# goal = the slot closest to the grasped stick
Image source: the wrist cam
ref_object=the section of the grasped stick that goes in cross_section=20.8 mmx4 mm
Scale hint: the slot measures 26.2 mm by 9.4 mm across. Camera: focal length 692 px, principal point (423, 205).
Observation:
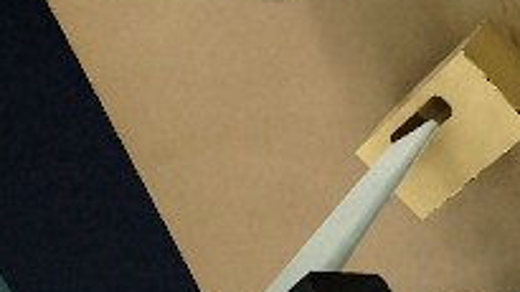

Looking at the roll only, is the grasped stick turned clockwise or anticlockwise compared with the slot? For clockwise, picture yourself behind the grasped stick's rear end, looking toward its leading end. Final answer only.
clockwise

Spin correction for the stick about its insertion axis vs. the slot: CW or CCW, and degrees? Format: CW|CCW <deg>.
CCW 11

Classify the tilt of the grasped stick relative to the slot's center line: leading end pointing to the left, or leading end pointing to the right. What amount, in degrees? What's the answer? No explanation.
left, 4°

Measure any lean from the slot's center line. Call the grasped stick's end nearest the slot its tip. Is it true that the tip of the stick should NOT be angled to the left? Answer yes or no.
yes

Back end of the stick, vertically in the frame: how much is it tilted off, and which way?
7°, up

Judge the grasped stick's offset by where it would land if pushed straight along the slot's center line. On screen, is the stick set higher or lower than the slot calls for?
lower

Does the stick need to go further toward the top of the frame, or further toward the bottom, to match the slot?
Further toward the top

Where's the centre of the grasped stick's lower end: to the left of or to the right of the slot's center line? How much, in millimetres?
left, 2 mm
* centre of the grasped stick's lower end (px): (412, 138)
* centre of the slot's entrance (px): (420, 125)
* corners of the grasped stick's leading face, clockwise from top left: (385, 148), (433, 118), (439, 128), (392, 157)
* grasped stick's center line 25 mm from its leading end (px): (397, 157)
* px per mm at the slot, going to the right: 2.8
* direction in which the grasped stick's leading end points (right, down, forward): [0.17, -0.33, 0.93]
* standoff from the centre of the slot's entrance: 4 mm
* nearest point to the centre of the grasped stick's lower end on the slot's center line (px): (417, 129)
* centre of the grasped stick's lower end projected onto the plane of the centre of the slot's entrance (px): (415, 134)
